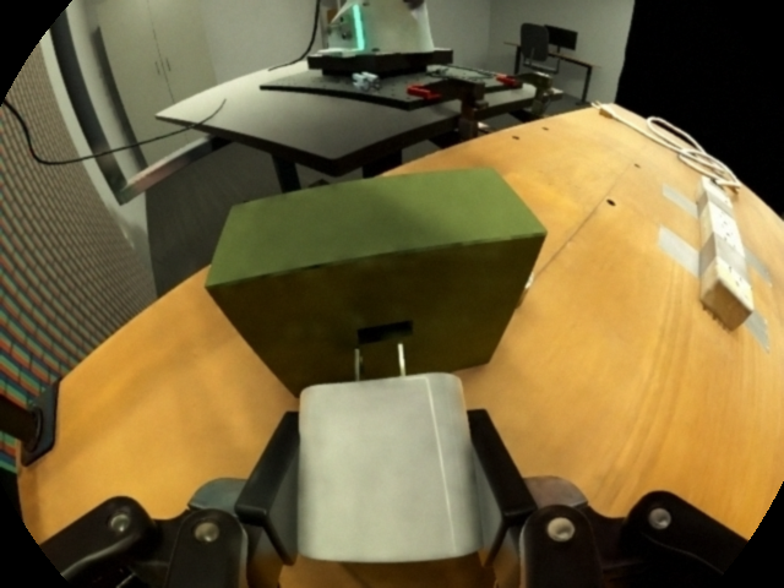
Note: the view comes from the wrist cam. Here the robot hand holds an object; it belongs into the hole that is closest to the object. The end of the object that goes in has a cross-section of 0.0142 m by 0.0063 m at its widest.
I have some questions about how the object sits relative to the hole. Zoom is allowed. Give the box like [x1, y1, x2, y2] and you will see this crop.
[300, 280, 540, 520]
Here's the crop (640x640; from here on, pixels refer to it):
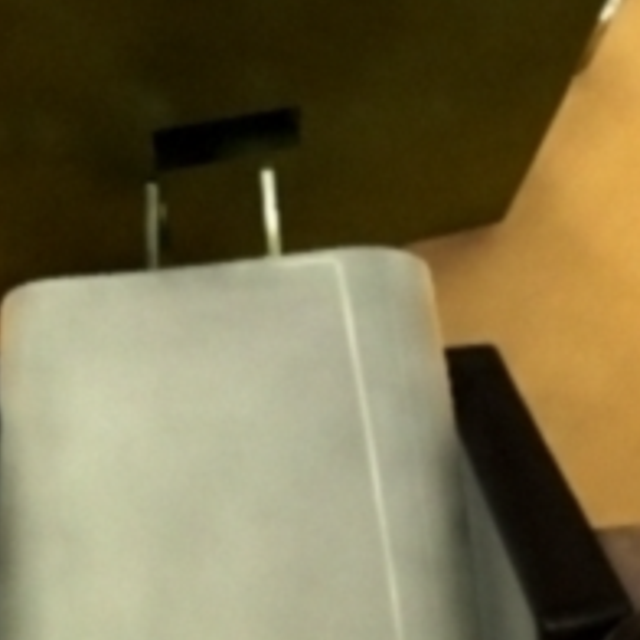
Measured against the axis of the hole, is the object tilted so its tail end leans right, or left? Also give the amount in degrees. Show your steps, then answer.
Leading end at (212, 175)
30 mm back along its center line: (227, 445)
If it were straight, that would be at (263, 440)
The difference has a component of 36.1 px left
At about 10.48 px/mm, that's 36.1 / 10.48 = 3.4 mm
Its tail end leans asin(3.4 / 30) = 7° that way, so its leading end points right
=> Left, 7°
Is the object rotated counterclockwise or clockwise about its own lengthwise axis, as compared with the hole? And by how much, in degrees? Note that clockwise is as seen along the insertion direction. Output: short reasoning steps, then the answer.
Across its leading end, its midline runs from (151, 183) to (275, 167)
Matched to the hole, that would run from (149, 180) to (276, 170)
So it's rolled about 6° counterclockwise
=> Counterclockwise, 6°
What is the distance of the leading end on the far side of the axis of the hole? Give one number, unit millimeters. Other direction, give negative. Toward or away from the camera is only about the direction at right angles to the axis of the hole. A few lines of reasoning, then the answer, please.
Leading end at (212, 175), hole at (225, 140)
Gap along the axis ≈ 1.6 mm
Pushed straight in, it lands at (210, 163)
Its miss has a component of 20.3 px farther from the camera
Scale that way ≈ 4.67 px/mm
Offset = 20.3 / 4.67 = 4.3 mm
=> +4.3
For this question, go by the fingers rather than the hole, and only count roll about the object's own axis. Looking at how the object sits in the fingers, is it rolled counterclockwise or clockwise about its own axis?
Counterclockwise
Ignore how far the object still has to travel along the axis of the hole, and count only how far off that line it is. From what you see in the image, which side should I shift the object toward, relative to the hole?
The right
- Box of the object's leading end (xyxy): [144, 154, 279, 195]
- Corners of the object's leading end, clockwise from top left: (144, 170), (272, 154), (279, 180), (157, 195)
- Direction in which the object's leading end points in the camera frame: [-0.06, -0.78, 0.62]
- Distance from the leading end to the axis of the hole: 4.8 mm
